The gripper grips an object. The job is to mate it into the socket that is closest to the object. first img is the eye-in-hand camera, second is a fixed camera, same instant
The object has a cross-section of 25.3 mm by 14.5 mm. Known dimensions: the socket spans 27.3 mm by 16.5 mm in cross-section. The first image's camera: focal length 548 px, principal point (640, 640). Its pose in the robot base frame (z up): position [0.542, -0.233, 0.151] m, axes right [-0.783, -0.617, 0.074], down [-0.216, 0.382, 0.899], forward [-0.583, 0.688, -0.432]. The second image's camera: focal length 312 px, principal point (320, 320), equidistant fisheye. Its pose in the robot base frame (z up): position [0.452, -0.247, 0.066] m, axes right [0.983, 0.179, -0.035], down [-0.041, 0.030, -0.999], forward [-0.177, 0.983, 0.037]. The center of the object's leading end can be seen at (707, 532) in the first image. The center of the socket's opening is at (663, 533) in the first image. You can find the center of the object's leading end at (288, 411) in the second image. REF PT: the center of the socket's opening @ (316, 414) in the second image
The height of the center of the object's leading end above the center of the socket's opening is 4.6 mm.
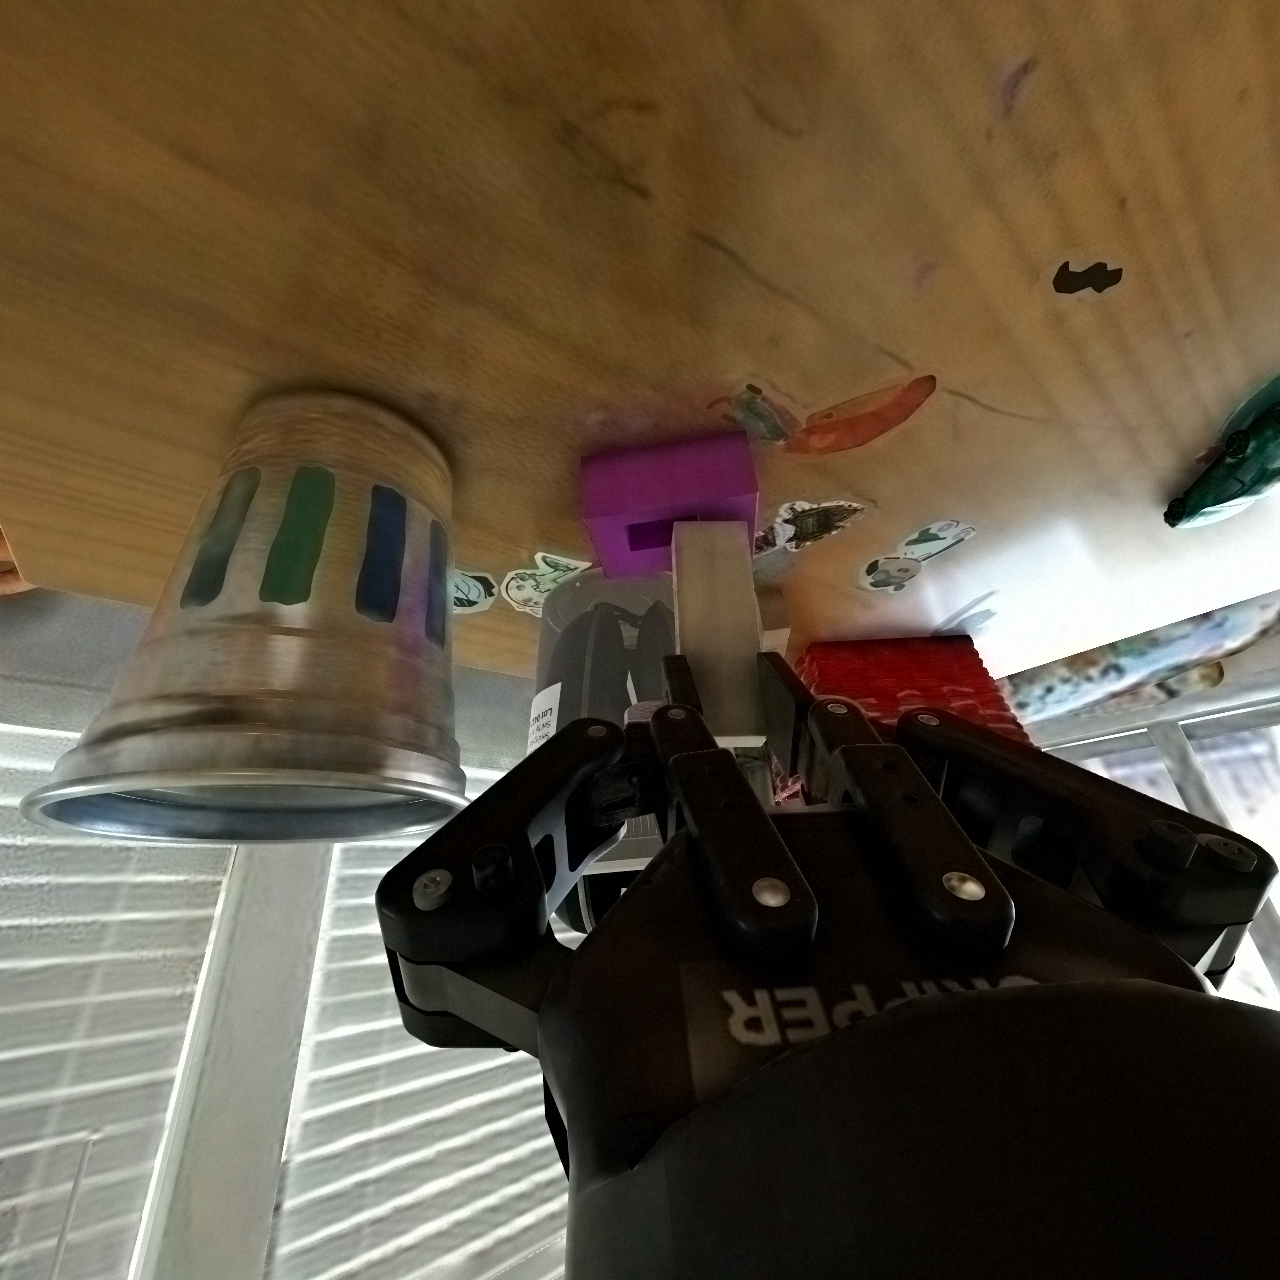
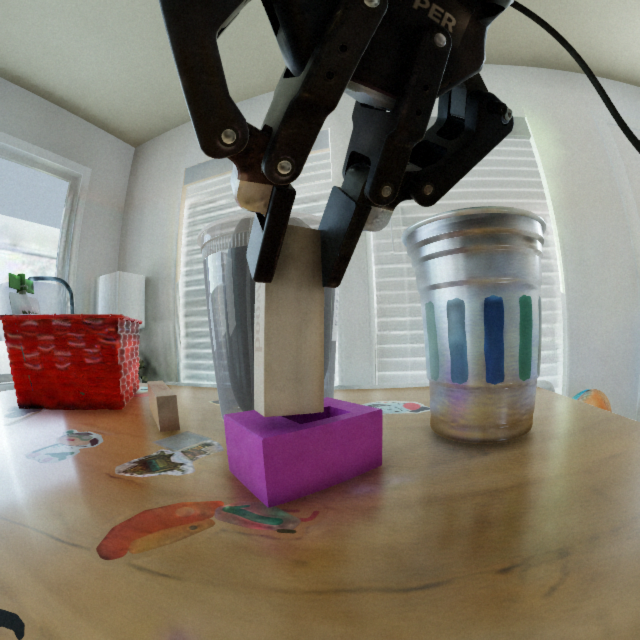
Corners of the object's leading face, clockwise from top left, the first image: (673, 520), (746, 520), (739, 543), (671, 544)
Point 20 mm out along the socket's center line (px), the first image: (668, 579)
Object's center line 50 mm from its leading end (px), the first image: (717, 662)
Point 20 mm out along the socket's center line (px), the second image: (314, 370)
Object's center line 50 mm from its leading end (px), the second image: (289, 289)
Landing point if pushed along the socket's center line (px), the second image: (289, 422)
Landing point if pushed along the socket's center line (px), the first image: (706, 522)

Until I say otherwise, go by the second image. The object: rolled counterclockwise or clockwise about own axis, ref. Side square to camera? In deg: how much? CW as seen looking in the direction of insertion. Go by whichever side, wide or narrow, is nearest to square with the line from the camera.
Counterclockwise, 21.6°

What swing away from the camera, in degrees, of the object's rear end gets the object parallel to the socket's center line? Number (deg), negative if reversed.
-2.9

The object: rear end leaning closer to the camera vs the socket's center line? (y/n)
No

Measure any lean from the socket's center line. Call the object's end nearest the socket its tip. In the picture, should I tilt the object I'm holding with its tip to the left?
No

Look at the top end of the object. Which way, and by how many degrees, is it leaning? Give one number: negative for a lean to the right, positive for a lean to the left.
-2.4°

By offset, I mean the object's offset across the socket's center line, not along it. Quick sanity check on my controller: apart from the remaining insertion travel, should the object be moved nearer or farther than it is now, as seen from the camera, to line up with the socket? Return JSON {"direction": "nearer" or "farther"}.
{"direction": "farther"}

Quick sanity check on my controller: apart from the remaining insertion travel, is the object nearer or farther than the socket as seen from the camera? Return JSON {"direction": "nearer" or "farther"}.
{"direction": "nearer"}

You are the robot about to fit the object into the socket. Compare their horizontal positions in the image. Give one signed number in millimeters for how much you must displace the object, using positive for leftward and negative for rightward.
-11.8 mm

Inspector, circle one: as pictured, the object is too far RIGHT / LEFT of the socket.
Left

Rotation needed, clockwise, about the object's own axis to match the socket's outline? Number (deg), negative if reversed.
-8.9
